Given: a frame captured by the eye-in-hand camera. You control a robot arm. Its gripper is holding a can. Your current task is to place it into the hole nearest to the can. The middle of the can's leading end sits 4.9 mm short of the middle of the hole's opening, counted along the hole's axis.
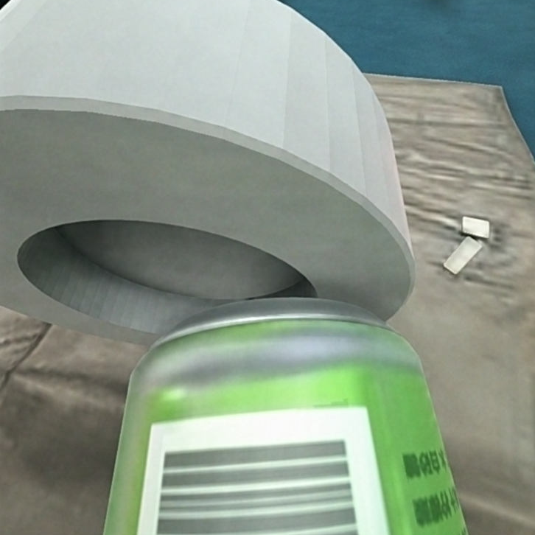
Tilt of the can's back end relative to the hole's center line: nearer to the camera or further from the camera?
nearer
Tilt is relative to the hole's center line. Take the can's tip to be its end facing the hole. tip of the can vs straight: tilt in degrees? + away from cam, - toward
+1.7°
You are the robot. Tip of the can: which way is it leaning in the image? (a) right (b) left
b
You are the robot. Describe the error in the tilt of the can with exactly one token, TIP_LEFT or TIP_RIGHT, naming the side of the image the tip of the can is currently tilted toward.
TIP_LEFT
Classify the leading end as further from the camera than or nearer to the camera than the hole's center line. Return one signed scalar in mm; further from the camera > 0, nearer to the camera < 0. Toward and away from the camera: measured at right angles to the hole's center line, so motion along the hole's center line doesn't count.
3.3
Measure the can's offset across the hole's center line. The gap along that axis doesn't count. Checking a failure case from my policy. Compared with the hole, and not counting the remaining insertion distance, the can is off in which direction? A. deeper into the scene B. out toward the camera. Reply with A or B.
A
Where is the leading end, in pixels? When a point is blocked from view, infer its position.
[275, 337]
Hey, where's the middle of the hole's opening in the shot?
[181, 301]
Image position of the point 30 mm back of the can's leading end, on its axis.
[284, 506]
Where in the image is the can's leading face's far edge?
[262, 362]
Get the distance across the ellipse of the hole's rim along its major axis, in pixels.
304 px
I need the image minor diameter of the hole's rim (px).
109 px
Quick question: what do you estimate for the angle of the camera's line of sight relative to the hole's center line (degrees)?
69.7 degrees
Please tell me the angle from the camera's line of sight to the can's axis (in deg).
73.4 degrees
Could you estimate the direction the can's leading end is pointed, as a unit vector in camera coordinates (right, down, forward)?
[-0.06, -0.86, 0.51]
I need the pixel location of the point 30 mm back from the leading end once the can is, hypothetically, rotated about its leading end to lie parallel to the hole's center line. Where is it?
[266, 506]
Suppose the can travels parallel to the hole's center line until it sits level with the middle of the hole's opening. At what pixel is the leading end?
[276, 316]
